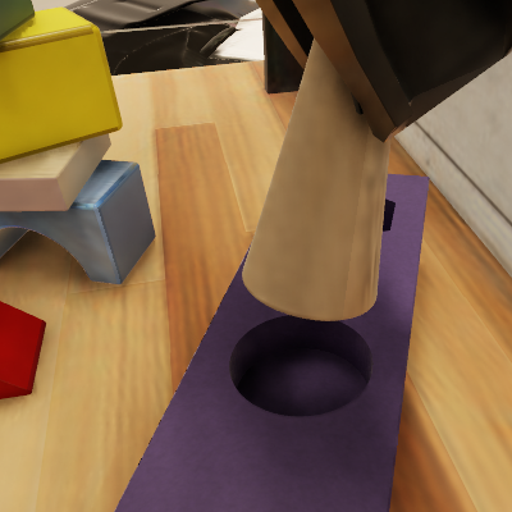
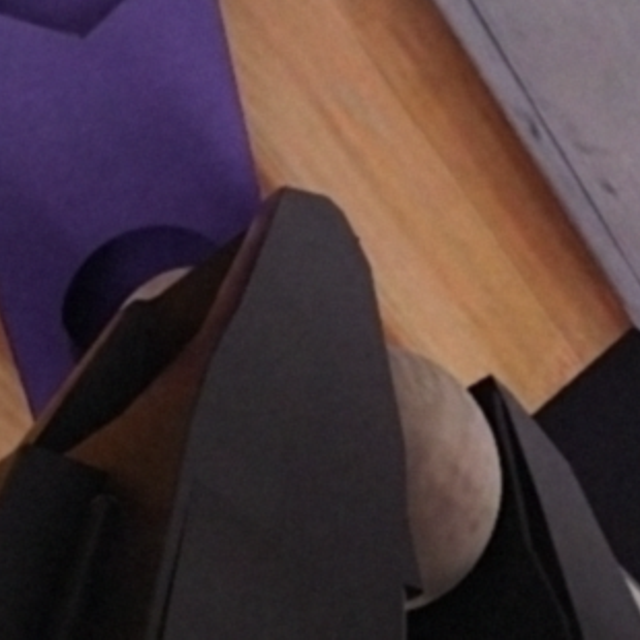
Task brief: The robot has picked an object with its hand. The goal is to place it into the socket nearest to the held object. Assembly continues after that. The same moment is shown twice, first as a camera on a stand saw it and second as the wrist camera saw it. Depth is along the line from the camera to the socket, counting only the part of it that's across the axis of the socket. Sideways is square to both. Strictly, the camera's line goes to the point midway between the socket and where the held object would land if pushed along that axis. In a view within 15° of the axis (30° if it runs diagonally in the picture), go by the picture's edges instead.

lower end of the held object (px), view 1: [309, 286]
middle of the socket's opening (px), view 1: [300, 360]
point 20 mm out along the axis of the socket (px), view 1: [298, 279]
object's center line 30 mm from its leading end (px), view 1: [344, 106]
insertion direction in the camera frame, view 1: [0.04, 0.72, 0.69]
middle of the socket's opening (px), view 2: [155, 312]
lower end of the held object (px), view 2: [189, 354]
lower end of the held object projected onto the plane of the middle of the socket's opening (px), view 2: [165, 304]
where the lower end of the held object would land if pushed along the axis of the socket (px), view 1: [310, 359]
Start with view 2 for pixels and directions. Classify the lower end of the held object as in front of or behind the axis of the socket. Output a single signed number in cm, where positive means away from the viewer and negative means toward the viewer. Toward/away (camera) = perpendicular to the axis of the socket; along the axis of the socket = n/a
-0.05
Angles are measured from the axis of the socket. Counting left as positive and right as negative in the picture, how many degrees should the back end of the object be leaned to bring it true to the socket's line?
10°
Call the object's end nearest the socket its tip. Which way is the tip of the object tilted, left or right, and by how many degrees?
Left, 10 degrees
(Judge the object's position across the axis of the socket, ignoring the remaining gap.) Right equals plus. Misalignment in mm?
1.9 mm
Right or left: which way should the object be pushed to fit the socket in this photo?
It should be pushed to the left.
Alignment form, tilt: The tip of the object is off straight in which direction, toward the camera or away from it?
The tip is off straight by 10° away from the camera.
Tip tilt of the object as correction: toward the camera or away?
As correction, the tip should be tilted 10° toward the camera.
